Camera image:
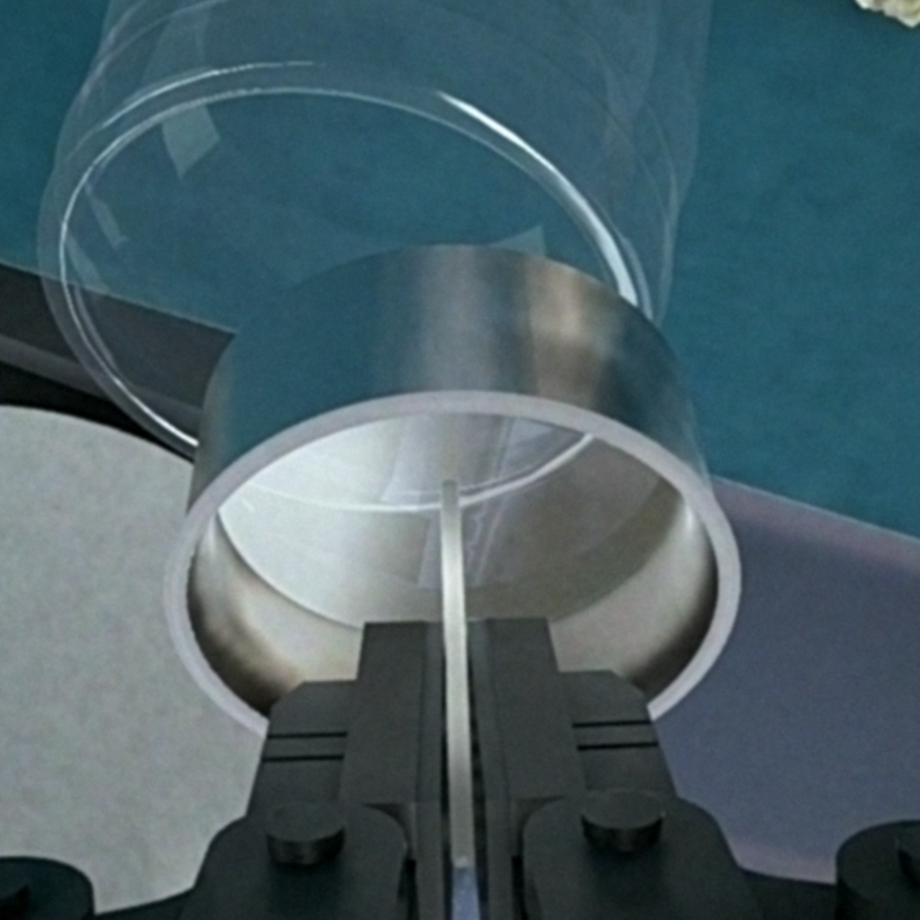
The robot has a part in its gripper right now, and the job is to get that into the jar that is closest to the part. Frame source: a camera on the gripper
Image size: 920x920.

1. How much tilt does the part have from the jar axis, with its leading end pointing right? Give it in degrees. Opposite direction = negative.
-9

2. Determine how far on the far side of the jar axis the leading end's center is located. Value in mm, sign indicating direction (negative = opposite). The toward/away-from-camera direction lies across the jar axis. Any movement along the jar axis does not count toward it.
4

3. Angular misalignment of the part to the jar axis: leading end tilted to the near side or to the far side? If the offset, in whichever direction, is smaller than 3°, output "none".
Far side

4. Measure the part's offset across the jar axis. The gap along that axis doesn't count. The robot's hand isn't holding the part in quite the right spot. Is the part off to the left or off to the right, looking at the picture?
It's off to the right.

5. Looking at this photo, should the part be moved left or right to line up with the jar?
It should be moved left.

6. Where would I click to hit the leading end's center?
(447,436)

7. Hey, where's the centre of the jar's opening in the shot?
(340,317)

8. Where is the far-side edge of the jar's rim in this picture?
(305,486)

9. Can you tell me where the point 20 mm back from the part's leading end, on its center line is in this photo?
(453,593)

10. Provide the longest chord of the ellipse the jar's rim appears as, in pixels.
550

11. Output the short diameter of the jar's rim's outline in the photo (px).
386

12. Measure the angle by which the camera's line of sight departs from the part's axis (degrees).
44

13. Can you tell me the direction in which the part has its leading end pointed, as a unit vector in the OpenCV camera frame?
[-0.04, -0.65, 0.76]

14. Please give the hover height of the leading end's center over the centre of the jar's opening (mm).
8

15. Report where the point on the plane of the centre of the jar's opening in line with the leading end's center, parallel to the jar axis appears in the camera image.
(460,375)

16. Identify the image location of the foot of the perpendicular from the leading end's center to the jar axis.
(323,377)
